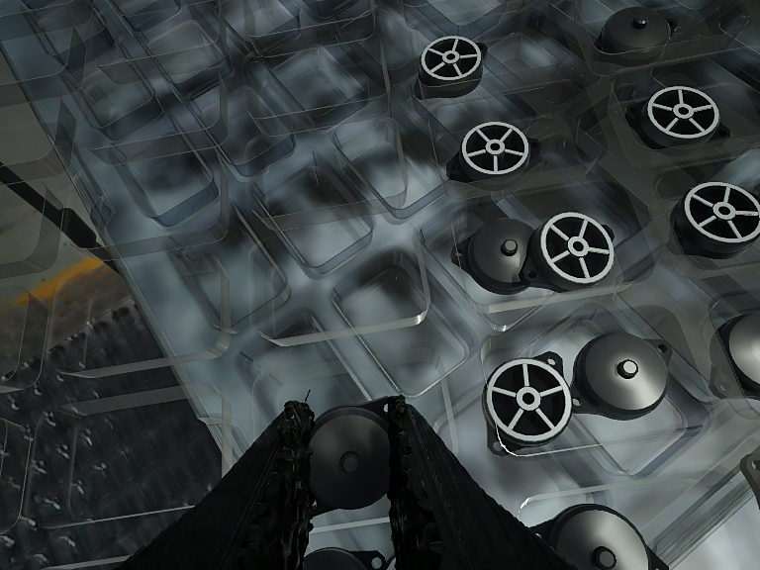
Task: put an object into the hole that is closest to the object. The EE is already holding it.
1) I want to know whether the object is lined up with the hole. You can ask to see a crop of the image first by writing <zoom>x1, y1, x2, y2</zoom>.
<zoom>150, 210, 510, 570</zoom>
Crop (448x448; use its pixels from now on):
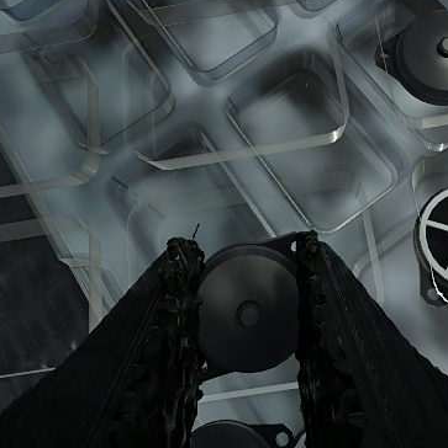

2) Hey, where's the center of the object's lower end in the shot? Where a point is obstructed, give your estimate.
(249, 302)

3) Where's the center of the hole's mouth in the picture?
(253, 256)

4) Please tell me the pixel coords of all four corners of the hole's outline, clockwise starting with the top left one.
(129, 200), (361, 163), (391, 320), (135, 358)

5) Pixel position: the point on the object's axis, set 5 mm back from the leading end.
(249, 310)

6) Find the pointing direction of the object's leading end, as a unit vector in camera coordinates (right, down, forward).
[-0.06, 0.09, 0.99]

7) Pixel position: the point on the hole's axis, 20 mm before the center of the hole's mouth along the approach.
(232, 232)

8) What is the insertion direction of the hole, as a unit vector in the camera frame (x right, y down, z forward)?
[0.10, 0.40, 0.91]

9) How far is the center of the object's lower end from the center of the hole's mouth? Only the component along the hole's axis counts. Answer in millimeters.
Can't tell exactly from nearly end-on: probably 0 to 12 mm. A side view would settle it.

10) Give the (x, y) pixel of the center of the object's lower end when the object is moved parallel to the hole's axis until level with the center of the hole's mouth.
(254, 305)

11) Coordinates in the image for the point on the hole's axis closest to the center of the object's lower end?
(248, 251)

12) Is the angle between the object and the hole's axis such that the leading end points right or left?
Left

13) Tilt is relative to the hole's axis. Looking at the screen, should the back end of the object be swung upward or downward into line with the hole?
upward

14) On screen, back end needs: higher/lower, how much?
Higher, 19°

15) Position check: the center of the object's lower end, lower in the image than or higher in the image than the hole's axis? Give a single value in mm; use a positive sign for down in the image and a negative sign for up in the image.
7.9

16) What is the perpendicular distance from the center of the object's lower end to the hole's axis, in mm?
7.9 mm
